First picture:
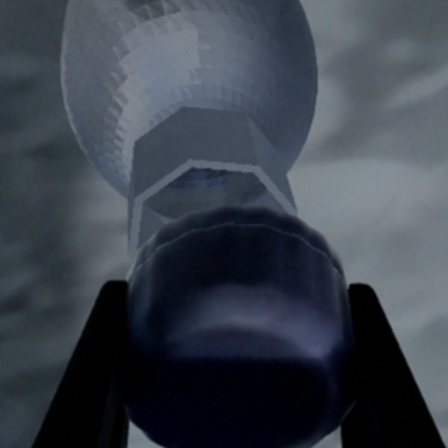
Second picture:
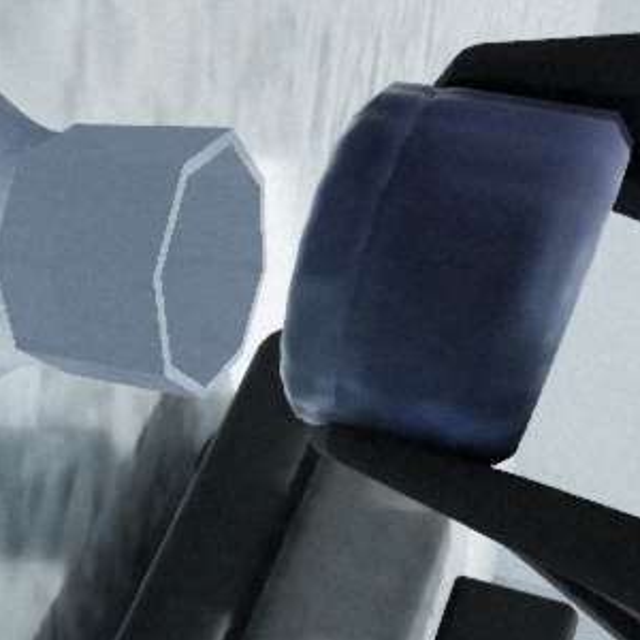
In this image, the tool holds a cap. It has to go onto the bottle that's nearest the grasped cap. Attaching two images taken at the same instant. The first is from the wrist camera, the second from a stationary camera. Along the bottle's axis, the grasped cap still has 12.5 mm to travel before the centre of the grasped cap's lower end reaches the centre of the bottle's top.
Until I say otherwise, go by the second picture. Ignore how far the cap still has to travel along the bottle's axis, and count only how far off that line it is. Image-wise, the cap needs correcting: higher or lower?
Lower
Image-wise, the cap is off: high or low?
High
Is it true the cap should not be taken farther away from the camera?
Yes
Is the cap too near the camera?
No
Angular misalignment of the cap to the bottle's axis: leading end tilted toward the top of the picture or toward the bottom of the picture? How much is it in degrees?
6° up
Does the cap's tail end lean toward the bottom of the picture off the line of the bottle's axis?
yes
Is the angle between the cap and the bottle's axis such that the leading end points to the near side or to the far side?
near side
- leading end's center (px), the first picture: (236, 284)
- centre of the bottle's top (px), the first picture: (212, 234)
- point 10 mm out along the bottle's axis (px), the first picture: (217, 267)
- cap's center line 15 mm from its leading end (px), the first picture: (237, 351)
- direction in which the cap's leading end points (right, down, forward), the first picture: [-0.02, -0.58, 0.81]
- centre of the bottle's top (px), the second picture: (217, 272)
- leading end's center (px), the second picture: (333, 261)
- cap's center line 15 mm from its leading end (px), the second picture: (475, 291)
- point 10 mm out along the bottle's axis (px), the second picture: (300, 281)
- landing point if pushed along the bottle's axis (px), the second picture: (228, 251)
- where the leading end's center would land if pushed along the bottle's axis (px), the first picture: (229, 242)
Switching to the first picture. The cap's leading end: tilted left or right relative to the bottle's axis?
right
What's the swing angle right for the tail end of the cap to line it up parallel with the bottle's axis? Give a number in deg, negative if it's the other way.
5
